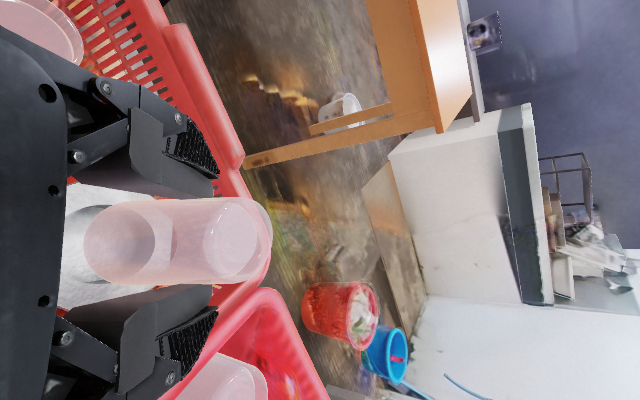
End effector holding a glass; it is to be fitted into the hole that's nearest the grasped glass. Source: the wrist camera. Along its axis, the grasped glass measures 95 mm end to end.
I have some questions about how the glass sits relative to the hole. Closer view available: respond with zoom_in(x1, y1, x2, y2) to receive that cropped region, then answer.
zoom_in(0, 40, 350, 390)
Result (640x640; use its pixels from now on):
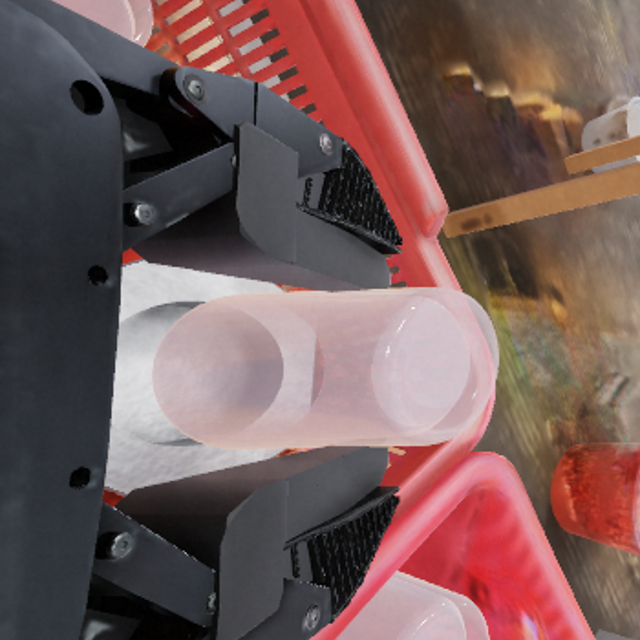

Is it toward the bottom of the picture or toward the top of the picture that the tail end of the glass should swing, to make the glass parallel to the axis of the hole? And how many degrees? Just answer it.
1 deg up

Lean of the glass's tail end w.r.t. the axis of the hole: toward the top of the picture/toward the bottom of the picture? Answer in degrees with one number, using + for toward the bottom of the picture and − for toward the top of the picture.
1

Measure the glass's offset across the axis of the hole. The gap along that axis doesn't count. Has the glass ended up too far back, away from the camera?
Yes

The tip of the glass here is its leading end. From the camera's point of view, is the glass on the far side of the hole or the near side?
The far side

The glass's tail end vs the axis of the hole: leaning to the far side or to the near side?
far side

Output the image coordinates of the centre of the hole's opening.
(197, 372)

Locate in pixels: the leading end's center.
(250, 369)

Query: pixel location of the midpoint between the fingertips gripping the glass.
(384, 366)

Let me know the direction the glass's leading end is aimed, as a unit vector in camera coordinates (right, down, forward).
[-0.90, 0.07, 0.43]

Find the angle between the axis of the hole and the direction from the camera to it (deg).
19

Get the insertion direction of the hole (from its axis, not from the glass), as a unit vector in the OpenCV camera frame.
[-0.81, 0.10, 0.58]

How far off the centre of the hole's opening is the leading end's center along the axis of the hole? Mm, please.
39.2 mm

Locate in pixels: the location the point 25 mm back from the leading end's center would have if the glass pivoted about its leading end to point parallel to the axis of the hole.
(284, 368)

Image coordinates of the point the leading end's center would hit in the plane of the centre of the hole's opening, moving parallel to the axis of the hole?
(207, 371)

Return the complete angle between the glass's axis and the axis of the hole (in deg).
10
